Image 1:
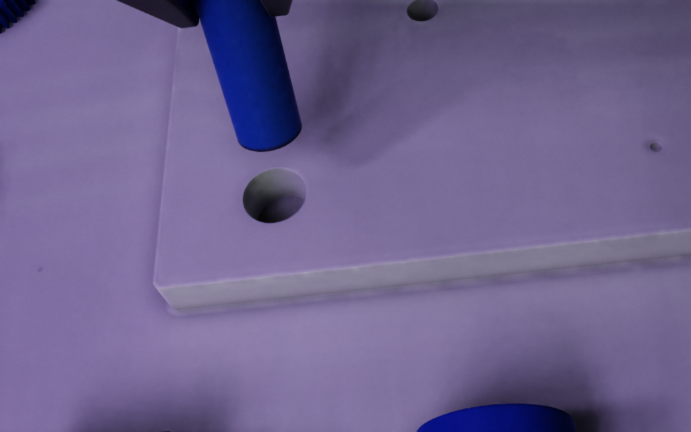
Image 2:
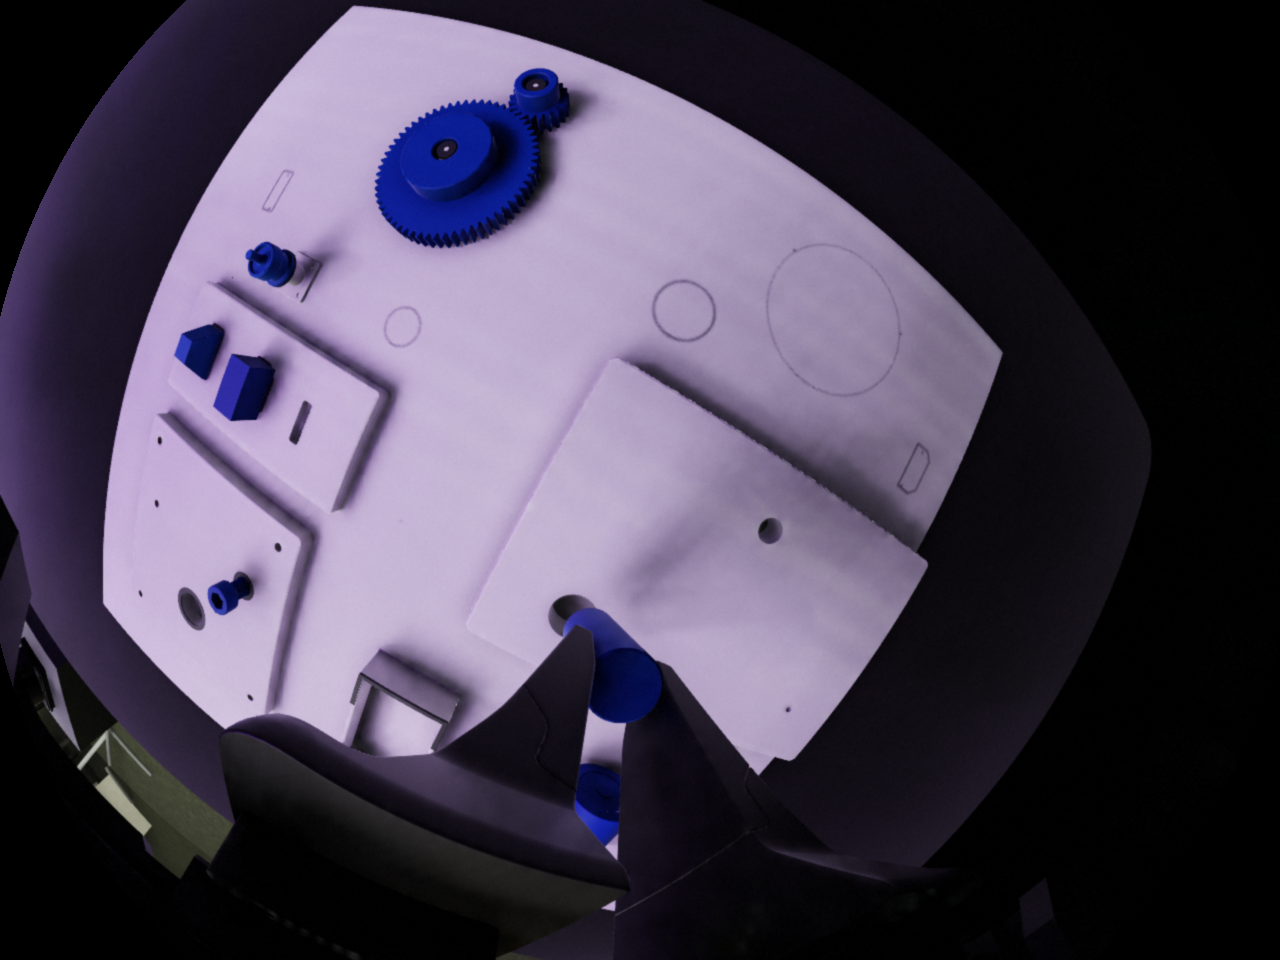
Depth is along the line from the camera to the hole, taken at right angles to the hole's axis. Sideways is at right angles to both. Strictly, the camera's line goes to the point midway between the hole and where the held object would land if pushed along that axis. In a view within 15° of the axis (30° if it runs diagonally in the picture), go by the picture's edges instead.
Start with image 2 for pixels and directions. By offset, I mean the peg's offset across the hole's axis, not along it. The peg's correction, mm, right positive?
-5.4 mm
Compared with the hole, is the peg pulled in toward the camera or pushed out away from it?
Pulled in
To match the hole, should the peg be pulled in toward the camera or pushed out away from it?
Pushed out
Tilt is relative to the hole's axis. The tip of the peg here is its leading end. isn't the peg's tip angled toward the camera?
no
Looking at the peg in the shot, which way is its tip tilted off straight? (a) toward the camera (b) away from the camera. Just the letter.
b
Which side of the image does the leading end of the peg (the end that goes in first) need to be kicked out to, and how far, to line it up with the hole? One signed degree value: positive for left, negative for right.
-7°
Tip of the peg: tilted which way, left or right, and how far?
7° to the left
